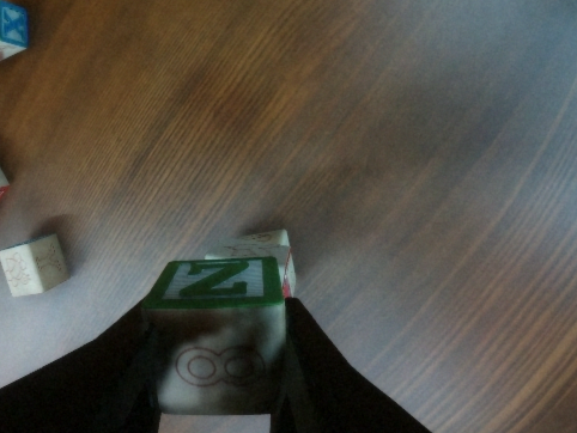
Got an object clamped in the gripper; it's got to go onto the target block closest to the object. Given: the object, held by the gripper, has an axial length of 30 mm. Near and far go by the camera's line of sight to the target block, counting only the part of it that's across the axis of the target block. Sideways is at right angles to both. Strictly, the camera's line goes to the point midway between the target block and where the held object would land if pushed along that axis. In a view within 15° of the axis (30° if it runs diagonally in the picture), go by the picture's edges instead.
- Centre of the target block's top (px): (240, 297)
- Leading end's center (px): (225, 306)
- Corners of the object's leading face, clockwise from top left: (168, 260), (276, 255), (279, 347), (180, 350)
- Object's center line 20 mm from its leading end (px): (220, 342)
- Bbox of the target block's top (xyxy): [198, 254, 286, 337]
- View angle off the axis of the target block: 25°
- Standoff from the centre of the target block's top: 32 mm
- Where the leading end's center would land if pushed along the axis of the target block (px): (245, 271)
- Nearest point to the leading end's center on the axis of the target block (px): (220, 337)
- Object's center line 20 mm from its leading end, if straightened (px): (206, 339)
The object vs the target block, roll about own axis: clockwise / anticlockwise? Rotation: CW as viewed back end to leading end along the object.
Anticlockwise
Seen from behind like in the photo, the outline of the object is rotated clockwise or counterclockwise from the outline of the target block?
counterclockwise
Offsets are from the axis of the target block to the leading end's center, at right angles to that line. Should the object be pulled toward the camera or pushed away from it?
pushed
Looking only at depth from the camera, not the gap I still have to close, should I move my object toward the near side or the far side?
Toward the far side.
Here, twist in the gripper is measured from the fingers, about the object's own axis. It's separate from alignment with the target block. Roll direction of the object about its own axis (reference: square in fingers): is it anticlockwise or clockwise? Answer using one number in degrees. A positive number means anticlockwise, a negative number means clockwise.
9
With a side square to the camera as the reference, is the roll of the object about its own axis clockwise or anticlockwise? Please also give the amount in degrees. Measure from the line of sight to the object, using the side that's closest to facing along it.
Anticlockwise, 12°
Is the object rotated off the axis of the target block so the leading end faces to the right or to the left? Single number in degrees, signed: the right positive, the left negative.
-9
